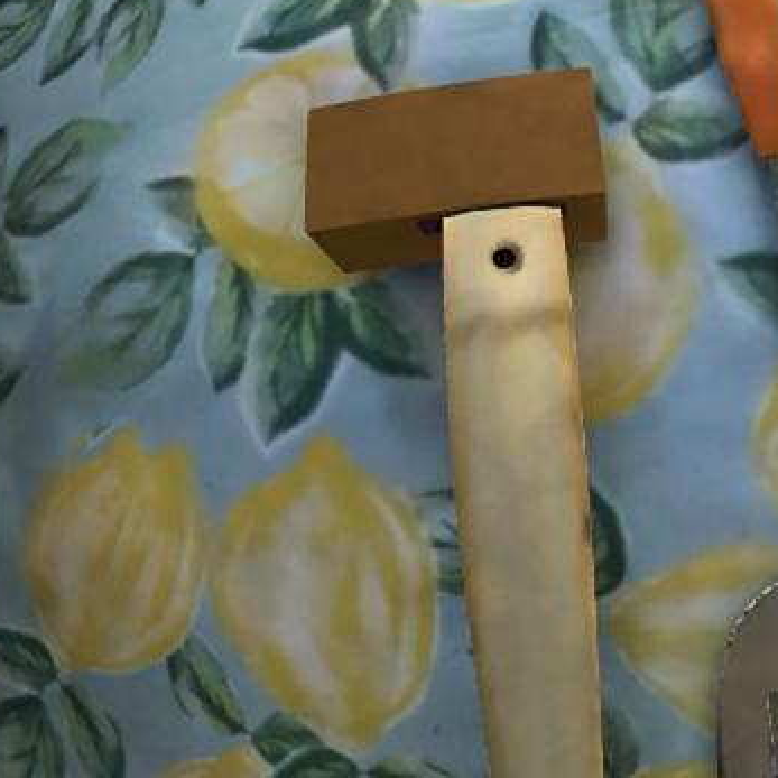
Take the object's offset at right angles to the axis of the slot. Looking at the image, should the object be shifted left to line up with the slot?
Yes

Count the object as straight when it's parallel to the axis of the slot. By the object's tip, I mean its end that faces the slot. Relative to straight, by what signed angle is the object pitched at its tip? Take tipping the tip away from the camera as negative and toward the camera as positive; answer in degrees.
-4.5°

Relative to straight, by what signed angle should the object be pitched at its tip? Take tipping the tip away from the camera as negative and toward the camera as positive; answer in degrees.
+4.5°

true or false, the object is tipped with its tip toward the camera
false

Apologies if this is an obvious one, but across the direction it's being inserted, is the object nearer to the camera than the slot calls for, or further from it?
nearer

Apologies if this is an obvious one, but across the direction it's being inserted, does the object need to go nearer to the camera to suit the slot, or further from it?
further

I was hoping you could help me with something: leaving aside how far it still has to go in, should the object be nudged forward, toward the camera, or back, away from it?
back
